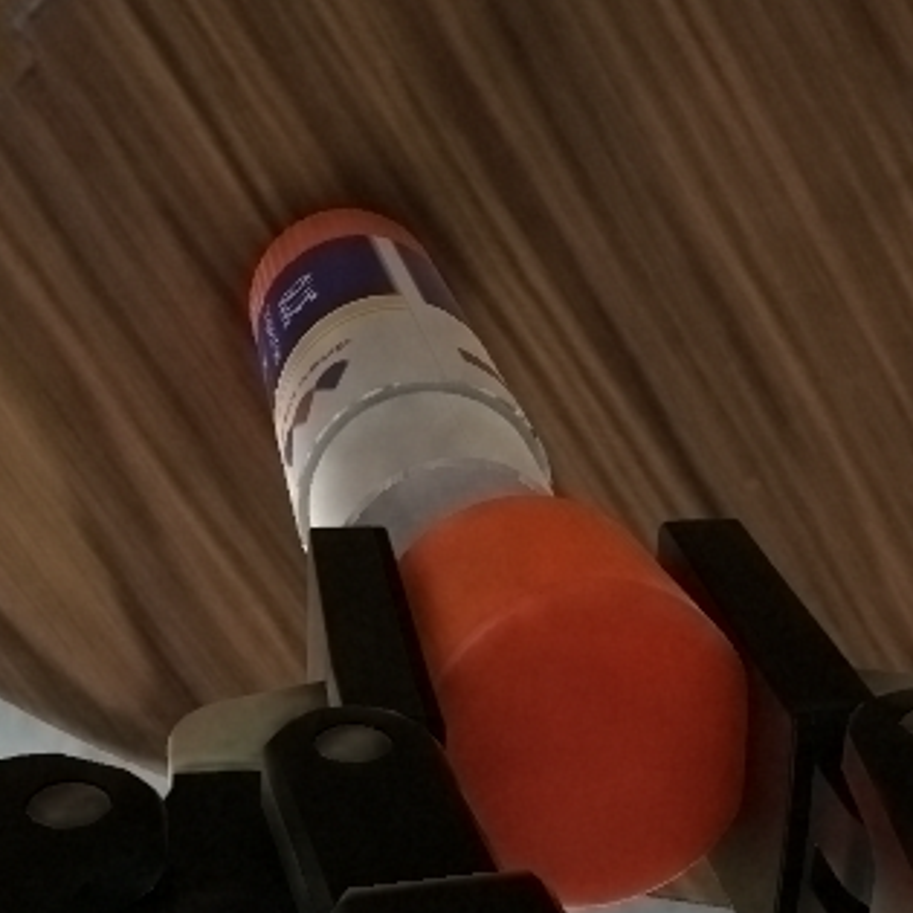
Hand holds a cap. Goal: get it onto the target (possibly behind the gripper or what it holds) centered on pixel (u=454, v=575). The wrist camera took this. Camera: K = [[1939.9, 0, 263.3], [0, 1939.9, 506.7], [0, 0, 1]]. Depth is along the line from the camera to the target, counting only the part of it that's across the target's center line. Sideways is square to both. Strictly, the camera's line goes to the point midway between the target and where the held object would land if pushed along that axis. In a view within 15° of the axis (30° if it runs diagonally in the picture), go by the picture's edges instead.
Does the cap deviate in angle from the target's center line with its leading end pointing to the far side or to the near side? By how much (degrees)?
far side, 6°

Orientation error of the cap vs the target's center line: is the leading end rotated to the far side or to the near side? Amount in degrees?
far side, 6°

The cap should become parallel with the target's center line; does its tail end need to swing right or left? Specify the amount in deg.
left, 3°

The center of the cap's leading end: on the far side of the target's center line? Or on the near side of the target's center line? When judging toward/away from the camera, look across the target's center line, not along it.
far side

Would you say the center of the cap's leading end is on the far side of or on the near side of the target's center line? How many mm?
far side, 1.7 mm

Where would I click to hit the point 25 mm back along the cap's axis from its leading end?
(588, 749)

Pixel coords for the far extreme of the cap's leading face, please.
(575, 771)

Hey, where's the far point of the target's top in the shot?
(498, 679)

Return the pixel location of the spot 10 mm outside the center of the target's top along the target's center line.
(471, 620)

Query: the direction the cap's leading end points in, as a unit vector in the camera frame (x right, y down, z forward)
[-0.08, -0.25, 0.96]

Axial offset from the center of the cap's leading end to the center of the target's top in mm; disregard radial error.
14.2 mm

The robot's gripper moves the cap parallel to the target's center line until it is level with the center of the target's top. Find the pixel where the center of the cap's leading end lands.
(491, 577)
